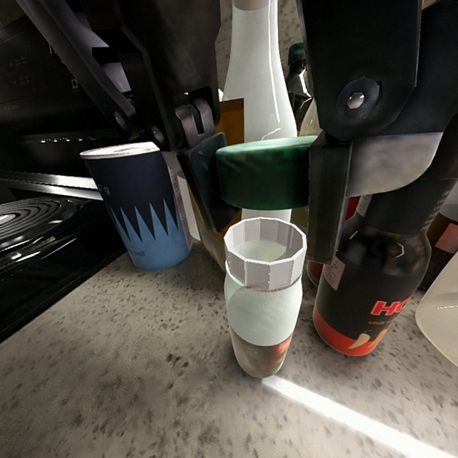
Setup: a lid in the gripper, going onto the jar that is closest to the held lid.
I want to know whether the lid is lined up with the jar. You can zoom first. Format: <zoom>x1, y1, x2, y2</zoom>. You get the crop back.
<zoom>170, 90, 380, 300</zoom>
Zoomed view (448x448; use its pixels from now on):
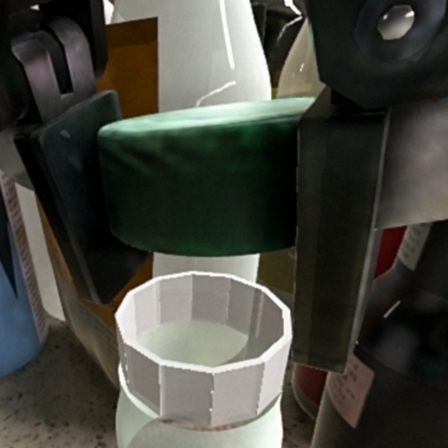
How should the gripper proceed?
Tilt the lid's back end 4 degrees right and 2 degrees closer to the camera, pivoting on its bottom. Shift the lid 2.4 mm left and 3.7 mm closer to the camera. Then slide it straight on.
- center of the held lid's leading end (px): (217, 214)
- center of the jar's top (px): (200, 312)
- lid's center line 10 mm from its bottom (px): (217, 158)
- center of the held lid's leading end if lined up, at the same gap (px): (204, 221)
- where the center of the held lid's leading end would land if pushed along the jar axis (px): (212, 303)
